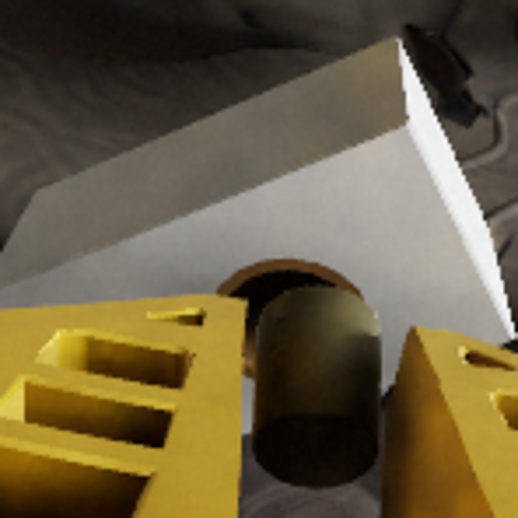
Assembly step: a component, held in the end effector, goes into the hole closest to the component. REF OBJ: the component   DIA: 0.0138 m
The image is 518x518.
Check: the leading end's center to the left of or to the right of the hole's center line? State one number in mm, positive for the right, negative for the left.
+3.4
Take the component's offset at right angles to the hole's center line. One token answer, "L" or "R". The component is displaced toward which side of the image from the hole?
R
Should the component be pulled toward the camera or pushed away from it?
pushed
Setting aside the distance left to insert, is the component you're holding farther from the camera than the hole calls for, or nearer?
Nearer
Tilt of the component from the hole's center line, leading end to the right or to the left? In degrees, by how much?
0.0°
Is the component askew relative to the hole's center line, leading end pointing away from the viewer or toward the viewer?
Toward
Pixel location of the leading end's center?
[319, 330]
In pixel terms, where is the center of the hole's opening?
[289, 326]
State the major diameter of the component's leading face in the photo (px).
125 px
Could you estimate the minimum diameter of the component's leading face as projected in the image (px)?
90 px
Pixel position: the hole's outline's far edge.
[287, 379]
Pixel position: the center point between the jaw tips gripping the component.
[321, 346]
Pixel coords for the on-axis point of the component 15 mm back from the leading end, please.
[315, 430]
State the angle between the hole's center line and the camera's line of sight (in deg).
37.5°
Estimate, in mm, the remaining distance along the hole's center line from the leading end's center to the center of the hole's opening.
5.4 mm
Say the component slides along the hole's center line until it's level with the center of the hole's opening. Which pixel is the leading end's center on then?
[320, 302]
